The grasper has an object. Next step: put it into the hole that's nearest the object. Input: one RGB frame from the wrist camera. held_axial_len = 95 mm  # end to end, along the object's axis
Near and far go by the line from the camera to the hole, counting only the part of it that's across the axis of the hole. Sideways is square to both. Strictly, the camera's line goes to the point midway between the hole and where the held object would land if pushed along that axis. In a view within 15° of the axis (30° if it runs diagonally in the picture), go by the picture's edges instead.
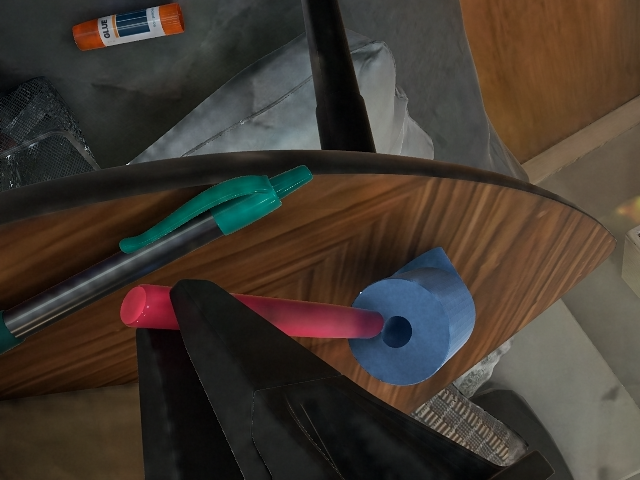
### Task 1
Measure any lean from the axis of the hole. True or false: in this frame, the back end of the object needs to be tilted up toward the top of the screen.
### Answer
False
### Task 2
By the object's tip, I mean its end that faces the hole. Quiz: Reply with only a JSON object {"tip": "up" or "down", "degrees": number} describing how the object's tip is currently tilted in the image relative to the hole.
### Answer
{"tip": "down", "degrees": 16}
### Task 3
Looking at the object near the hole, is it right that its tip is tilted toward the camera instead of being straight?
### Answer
Yes
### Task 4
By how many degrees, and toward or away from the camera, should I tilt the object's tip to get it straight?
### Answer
6 degrees, away from the camera.
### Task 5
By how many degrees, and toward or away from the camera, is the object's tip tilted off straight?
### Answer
6 degrees, toward the camera.
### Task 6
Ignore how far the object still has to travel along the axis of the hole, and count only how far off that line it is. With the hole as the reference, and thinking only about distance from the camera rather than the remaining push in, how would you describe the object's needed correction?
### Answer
Closer to the camera
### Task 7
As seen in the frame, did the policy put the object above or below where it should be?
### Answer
Above
